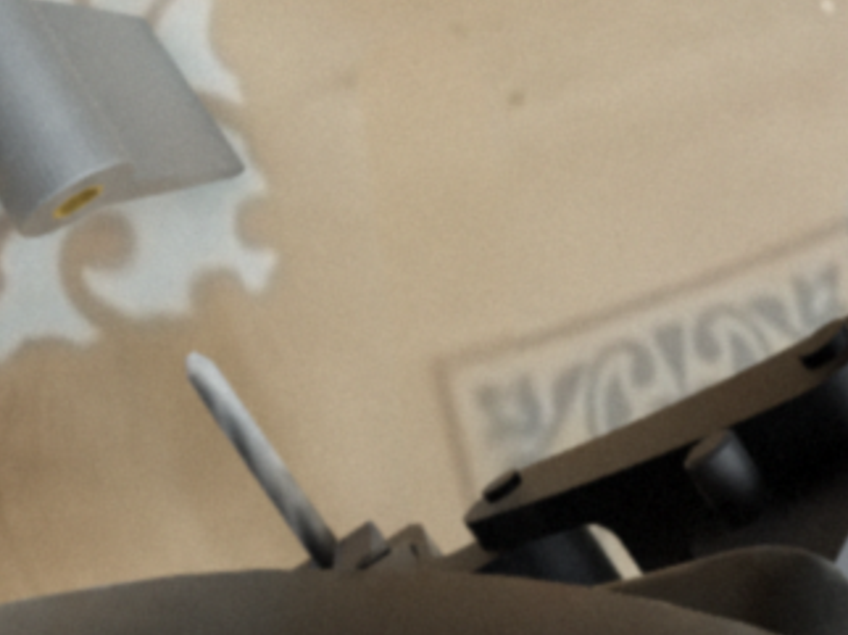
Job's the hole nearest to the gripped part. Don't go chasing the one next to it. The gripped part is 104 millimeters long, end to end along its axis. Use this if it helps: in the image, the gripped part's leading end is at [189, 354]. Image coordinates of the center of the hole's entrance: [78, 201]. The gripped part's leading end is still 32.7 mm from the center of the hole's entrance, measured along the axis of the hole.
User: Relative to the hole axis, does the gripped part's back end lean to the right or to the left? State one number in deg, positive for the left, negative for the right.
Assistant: -2

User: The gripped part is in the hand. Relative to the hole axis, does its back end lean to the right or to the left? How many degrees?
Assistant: Right, 2°

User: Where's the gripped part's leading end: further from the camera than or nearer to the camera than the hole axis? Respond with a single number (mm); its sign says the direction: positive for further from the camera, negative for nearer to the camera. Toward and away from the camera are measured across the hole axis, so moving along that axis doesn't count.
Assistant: -0.6

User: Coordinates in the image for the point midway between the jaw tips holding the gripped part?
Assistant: [359, 606]

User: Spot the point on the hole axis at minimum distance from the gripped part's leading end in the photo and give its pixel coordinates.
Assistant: [178, 362]

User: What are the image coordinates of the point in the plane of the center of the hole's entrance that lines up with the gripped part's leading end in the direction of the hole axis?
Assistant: [88, 194]

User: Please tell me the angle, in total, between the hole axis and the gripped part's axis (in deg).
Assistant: 3°
